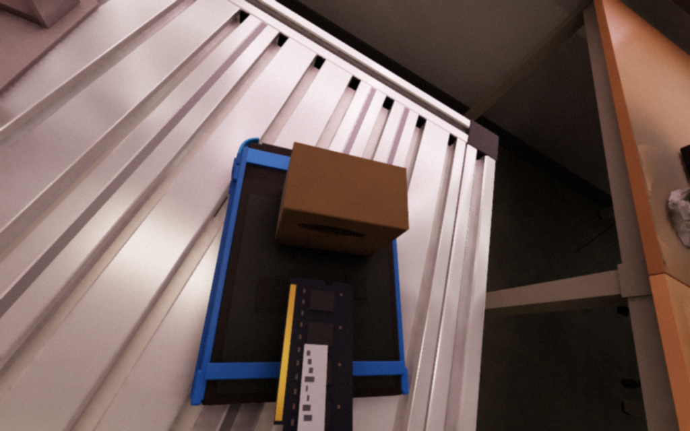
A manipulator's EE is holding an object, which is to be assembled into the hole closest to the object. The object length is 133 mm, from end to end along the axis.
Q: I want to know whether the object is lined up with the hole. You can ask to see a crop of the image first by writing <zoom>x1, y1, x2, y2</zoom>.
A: <zoom>150, 81, 500, 431</zoom>
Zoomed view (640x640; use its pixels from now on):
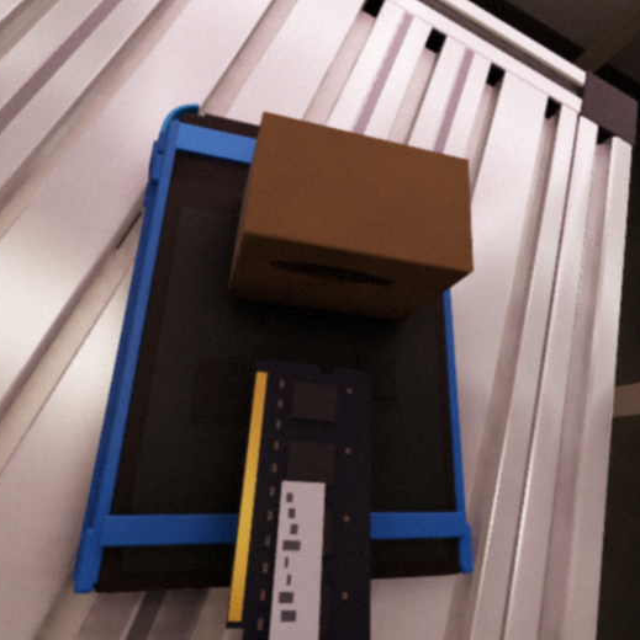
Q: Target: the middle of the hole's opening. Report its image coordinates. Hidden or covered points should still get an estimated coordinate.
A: [333, 273]
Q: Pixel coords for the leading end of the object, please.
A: [315, 365]
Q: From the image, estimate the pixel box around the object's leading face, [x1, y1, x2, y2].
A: [256, 358, 370, 372]
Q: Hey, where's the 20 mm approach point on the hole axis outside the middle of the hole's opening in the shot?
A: [328, 344]
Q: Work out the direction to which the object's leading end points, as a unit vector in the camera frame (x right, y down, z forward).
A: [0.02, -0.85, 0.52]
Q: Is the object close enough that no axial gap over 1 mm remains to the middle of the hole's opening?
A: no
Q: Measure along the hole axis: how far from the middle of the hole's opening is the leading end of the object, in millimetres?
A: 25.2 mm
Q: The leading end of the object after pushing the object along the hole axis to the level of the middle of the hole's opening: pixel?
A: [322, 275]
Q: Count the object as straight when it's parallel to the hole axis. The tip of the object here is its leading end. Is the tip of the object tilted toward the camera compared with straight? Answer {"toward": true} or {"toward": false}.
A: {"toward": false}
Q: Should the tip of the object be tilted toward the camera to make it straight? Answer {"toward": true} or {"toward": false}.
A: {"toward": true}
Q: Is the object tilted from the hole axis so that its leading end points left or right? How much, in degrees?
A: left, 2°
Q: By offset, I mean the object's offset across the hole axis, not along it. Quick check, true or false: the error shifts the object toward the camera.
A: False
